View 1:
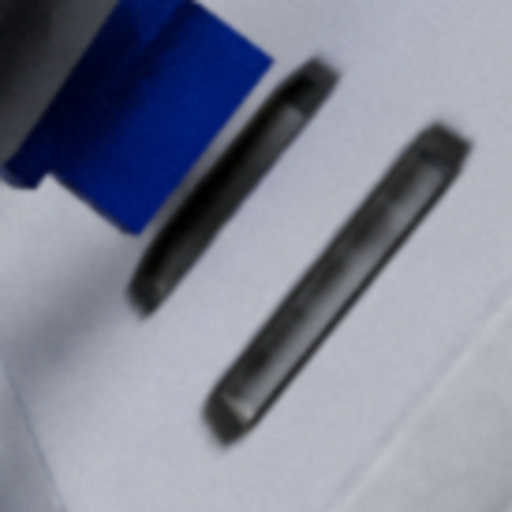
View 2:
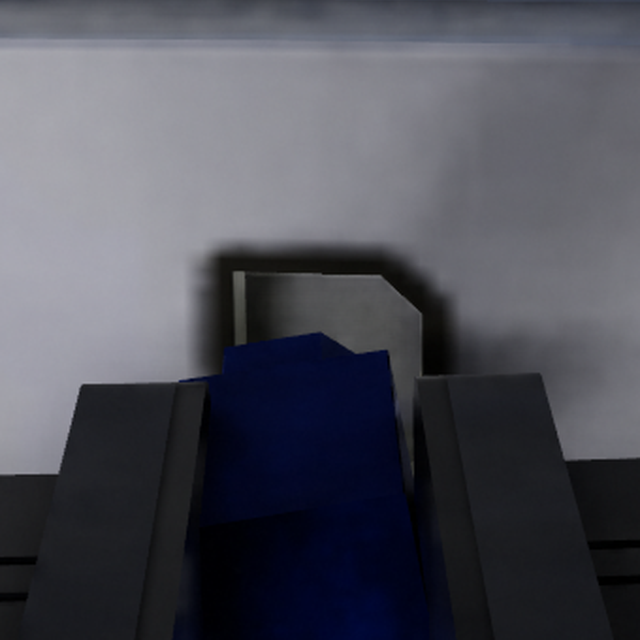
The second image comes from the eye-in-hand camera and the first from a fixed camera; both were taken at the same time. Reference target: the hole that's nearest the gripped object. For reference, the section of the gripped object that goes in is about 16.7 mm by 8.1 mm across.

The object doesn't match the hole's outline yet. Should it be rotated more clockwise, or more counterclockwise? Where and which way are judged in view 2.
It should be rotated more clockwise.
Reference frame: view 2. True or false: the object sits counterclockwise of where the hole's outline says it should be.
True.
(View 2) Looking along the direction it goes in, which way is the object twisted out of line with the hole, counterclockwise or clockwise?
It's twisted 9° counterclockwise out of line.
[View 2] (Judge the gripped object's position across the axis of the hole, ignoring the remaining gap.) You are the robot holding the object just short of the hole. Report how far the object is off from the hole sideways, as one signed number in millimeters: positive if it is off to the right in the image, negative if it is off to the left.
-1 mm
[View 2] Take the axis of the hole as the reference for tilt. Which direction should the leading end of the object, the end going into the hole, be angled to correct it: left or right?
right
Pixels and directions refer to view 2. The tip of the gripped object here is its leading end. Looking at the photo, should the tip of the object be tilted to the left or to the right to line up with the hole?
To the right.
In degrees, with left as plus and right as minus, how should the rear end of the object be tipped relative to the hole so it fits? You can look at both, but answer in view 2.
+4°
